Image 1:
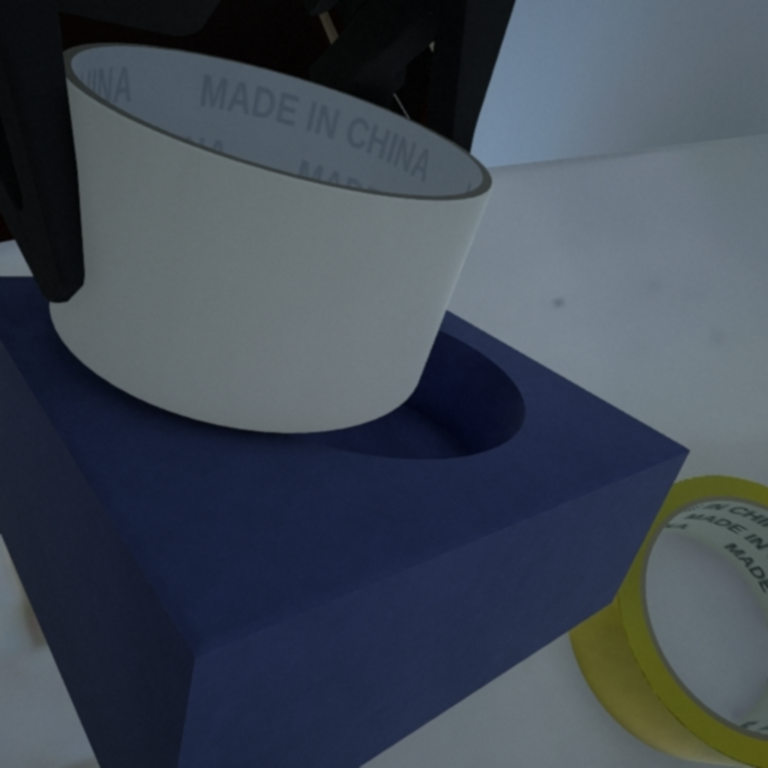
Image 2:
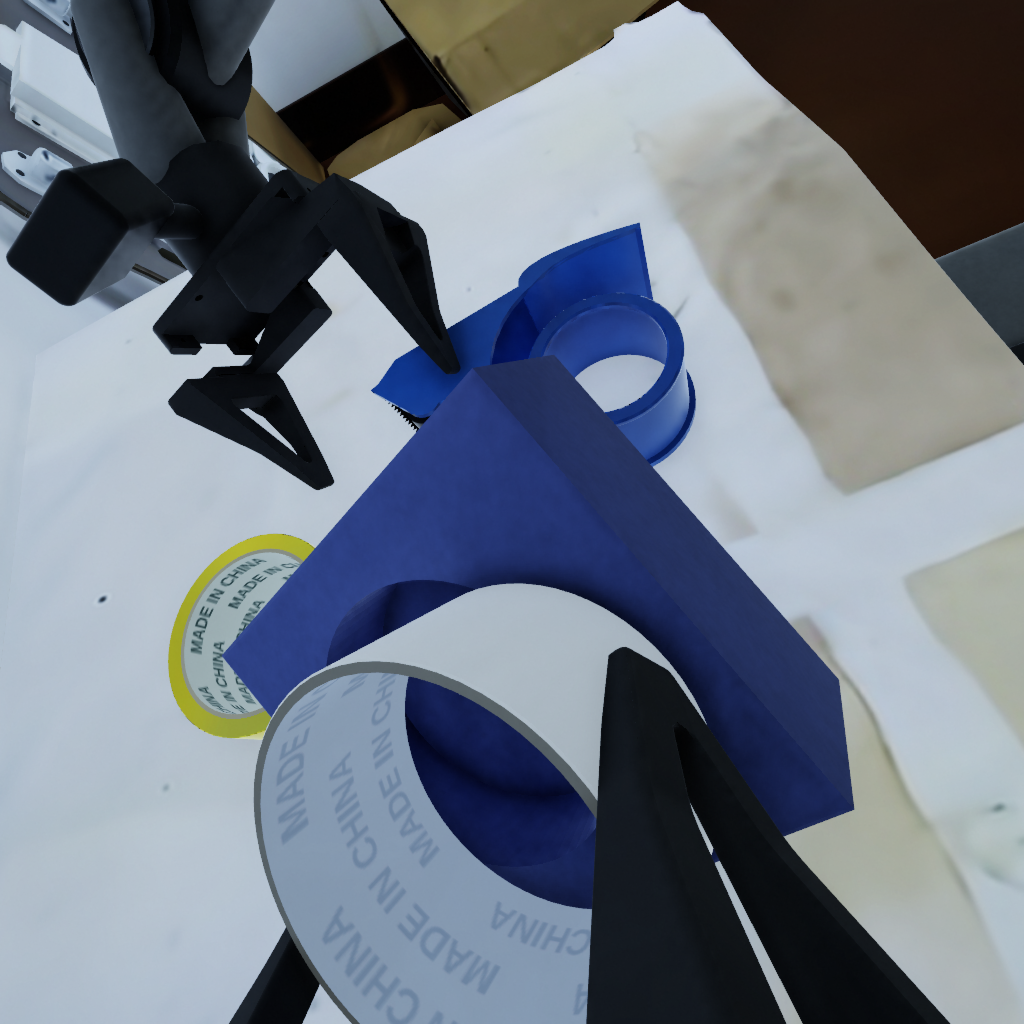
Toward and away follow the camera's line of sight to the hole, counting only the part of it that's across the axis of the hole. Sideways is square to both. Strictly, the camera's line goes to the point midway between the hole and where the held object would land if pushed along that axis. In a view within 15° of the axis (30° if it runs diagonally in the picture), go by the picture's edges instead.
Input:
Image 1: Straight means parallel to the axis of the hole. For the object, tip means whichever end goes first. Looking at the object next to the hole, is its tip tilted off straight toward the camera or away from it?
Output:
Its tip is tilted off away from the camera.
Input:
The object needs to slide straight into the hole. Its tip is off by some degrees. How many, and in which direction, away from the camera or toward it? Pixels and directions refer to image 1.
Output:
7 degrees, away from the camera.
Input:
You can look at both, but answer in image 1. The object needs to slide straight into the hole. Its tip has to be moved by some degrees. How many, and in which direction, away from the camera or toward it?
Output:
7 degrees, toward the camera.
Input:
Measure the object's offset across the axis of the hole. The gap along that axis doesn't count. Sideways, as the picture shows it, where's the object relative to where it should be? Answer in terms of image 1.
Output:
Too far left
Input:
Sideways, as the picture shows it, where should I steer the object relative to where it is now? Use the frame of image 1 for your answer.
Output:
Further right
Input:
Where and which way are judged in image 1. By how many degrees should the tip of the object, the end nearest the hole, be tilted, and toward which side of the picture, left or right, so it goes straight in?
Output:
3° to the right
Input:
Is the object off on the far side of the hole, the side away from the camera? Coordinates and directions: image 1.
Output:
No
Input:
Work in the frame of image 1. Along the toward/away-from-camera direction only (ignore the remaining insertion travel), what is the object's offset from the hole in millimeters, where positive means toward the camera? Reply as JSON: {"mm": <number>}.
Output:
{"mm": 2}
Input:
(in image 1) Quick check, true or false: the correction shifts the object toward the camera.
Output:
False
